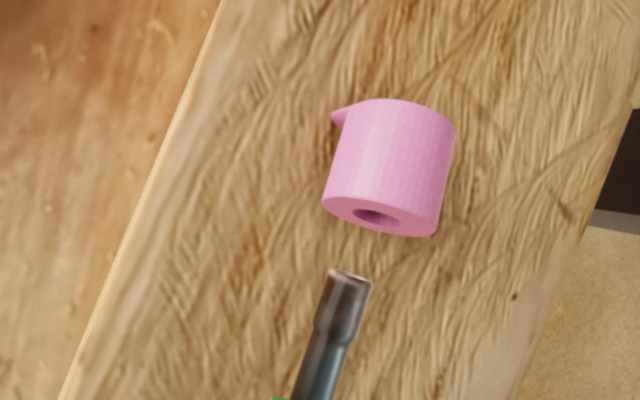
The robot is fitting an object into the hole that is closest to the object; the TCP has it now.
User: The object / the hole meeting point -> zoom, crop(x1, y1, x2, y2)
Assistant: crop(220, 140, 480, 400)
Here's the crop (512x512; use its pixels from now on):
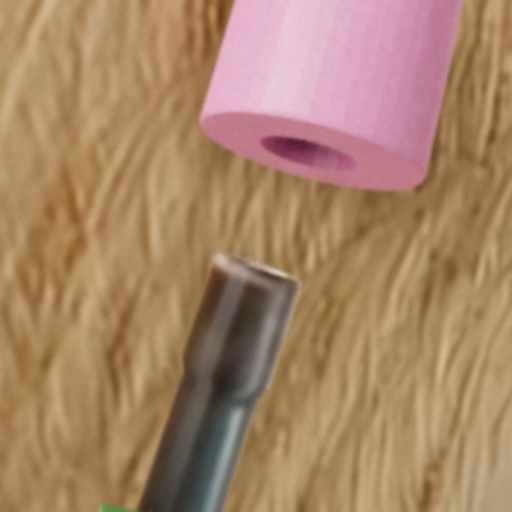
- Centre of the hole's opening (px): (308, 154)
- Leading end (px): (259, 266)
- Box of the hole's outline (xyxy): [259, 136, 358, 171]
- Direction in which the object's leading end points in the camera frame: [0.32, -0.94, 0.08]
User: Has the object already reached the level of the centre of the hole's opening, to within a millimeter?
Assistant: No
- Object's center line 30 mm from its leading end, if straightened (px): (207, 463)
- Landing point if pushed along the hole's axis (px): (287, 161)
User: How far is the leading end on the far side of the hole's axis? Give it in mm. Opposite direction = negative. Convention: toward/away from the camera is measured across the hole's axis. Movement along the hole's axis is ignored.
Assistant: 8.1
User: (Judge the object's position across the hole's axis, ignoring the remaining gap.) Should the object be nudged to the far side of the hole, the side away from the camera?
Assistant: No
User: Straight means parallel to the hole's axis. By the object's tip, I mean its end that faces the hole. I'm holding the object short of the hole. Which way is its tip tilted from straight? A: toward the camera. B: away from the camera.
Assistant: A
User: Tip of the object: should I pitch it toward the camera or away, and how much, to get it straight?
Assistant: Away, 10°
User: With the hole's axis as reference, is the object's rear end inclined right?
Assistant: No
